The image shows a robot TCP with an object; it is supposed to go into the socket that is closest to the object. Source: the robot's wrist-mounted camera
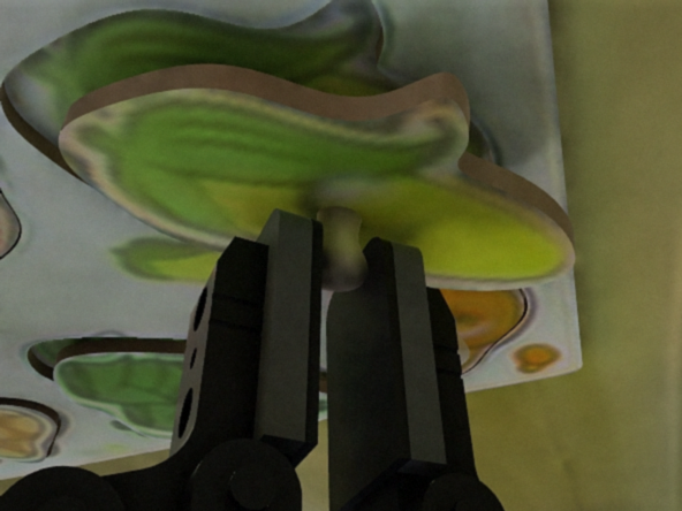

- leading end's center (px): x=335, y=185
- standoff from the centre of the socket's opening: 13.5 mm
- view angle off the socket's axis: 47°

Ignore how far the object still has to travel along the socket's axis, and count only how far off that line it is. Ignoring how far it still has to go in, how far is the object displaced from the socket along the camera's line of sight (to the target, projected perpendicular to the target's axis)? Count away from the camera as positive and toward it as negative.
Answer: -2.7 mm

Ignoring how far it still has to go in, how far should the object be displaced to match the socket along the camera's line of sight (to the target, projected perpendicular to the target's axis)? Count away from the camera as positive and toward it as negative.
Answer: +2.7 mm

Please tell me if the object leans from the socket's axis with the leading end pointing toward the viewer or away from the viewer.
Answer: toward

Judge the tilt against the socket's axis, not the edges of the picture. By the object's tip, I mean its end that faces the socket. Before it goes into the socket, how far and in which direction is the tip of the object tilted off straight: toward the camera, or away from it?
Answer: 6° toward the camera
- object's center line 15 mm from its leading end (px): x=324, y=270
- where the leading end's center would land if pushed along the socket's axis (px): x=331, y=121

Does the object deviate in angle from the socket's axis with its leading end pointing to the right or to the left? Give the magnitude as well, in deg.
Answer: right, 10°

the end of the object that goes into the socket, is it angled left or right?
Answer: right
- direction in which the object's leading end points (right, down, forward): [0.09, -0.89, 0.44]
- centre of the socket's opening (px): x=266, y=134
